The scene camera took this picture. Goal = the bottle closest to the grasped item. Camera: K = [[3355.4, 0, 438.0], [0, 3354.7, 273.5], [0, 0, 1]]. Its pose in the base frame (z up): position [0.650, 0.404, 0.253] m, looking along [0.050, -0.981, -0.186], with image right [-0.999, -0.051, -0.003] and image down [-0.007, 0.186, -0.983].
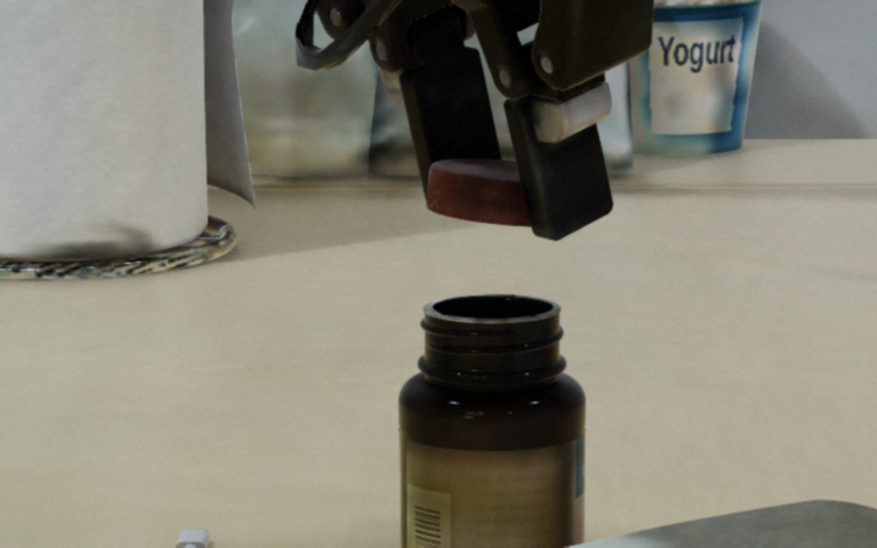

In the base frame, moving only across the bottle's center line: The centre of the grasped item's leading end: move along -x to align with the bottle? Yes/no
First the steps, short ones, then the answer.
Move right ≈ -3.7 mm, along [-1.00, -0.03, 0.00]
Move to the far side ≈ -5.6 mm, along [0.03, -1.00, 0.00]
x: -3.7 × -1.0 + -5.6 × 0.03 = 3.5 mm
Final answer: No
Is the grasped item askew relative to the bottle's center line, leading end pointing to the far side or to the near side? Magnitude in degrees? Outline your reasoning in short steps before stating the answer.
If it were straight, the grasped item would be seen about 80° from end-on
It's seen about 82° from end-on
Its tail end leans 82 - 80 = 2° to the far side, so its leading end points to the near side
Final answer: Near side, 2°
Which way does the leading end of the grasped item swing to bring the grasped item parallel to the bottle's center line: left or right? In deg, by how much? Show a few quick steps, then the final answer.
Leading end at (506, 213)
10 mm back along its center line: (510, 174)
If it were straight, that would be at (506, 174)
The difference has a component of 3.4 px right
At about 3.97 px/mm, that's 3.4 / 3.97 = 0.9 mm
Its tail end leans asin(0.9 / 10) = 5° that way, so its leading end points left
Final answer: Right, 5°
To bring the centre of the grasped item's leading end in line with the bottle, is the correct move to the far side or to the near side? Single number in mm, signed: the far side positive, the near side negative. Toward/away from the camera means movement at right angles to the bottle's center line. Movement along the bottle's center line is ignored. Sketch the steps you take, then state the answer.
Leading end at (506, 213), bottle at (491, 306)
Gap along the axis ≈ 23.0 mm
Pushed straight on, it lands at (506, 302)
Its miss has a component of 4.3 px to the far side
Scale that way ≈ 0.77 px/mm
Offset = 4.3 / 0.77 = 5.6 mm
Final answer: -5.6
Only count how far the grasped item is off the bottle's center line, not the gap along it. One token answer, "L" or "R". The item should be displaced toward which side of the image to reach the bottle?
L
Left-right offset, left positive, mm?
-3.7 mm
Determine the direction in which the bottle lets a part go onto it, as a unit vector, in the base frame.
[0.00, 0.00, -1.00]
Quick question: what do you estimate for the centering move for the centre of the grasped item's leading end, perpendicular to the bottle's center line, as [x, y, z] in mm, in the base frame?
[3.5, 5.7, 0.0]
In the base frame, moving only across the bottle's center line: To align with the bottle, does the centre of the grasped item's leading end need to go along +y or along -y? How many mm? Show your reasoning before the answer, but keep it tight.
Move right ≈ -3.7 mm, along [-1.00, -0.03, 0.00]
Move to the far side ≈ -5.6 mm, along [0.03, -1.00, 0.00]
y: -3.7 × -0.03 + -5.6 × -1.0 = 5.7 mm
Final answer: +y, 5.7 mm
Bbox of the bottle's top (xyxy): [422, 293, 561, 320]
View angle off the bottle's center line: 79°
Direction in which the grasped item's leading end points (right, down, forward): [-0.08, 0.98, 0.16]
